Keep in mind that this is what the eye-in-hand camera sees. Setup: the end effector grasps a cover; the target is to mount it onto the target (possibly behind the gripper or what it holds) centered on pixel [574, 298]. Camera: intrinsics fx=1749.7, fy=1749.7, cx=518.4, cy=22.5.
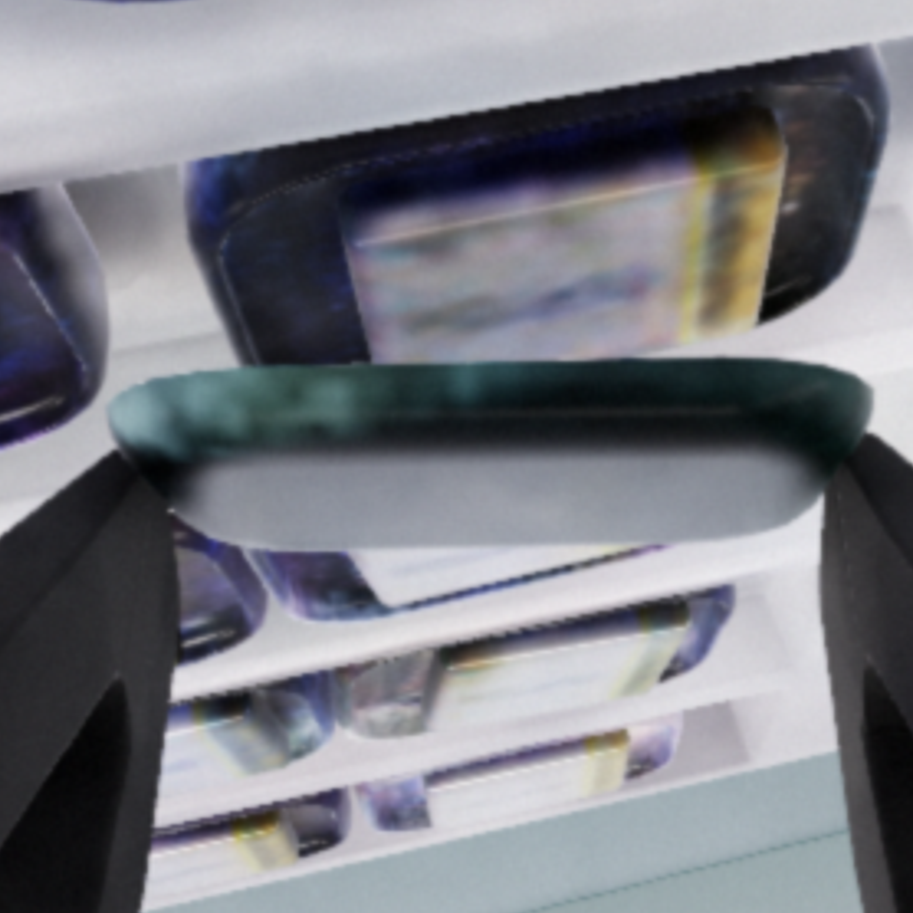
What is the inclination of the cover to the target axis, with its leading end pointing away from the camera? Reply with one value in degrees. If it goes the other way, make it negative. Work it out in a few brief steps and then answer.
If it were straight, the cover would be seen about 69° from end-on
It's seen about 77° from end-on
Its back end leans 77 - 69 = 8° further from the camera, so its leading end points nearer to the camera
So: -8
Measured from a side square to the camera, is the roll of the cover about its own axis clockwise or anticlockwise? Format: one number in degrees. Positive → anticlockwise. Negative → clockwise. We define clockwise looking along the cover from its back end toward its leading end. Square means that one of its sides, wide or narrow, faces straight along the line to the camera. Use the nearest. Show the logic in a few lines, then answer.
Across its leading end, its midline runs from [139, 449] to [849, 434]
Square to the camera, that would run from [137, 448] to [848, 436]
So it's rolled about 1° anticlockwise
So: 1
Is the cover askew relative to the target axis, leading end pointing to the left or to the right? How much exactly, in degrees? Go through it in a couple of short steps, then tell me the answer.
Leading end at [494, 442]
10 mm back along its center line: [496, 602]
If it were straight, that would be at [527, 593]
The difference has a component of 33.0 px to the left
At about 16.1 px/mm, that's 33.0 / 16.1 = 2.0 mm
Its back end leans asin(2.0 / 10) = 12° that way, so its leading end points to the right
So: right, 12 deg
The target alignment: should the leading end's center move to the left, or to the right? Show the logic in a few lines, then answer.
Leading end at [494, 442], target at [574, 298]
Gap along the axis ≈ 9.4 mm
Pushed straight on, it lands at [466, 313]
Its miss has a component of 108.9 px to the left
Scale that way ≈ 14.57 px/mm
Offset = 108.9 / 14.57 = 7.5 mm
So: right
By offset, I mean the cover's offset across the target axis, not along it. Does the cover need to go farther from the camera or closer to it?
Farther from the camera, by 1.9 mm.
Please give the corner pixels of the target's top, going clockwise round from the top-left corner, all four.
[344, 252], [797, 158], [761, 336], [384, 418]
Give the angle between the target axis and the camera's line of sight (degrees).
65 deg
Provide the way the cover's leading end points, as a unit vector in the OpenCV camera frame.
[-0.02, -0.89, 0.45]
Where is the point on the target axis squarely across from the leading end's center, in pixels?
[607, 425]
